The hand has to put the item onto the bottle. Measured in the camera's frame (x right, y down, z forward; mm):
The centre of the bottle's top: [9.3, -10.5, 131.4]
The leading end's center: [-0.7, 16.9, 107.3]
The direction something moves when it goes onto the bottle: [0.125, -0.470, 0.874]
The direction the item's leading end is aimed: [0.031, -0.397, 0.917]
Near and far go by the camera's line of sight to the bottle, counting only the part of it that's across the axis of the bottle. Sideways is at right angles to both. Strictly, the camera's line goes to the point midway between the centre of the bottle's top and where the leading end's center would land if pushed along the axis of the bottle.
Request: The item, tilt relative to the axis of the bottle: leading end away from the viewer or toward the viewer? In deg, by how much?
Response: 6° away
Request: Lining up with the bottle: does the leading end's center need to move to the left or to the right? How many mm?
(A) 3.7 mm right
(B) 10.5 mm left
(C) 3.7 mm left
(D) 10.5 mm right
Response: A
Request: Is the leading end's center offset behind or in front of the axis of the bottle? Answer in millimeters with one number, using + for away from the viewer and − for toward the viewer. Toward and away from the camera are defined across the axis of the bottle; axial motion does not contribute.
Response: +13.4
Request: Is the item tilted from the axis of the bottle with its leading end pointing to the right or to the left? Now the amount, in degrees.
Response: 5° left
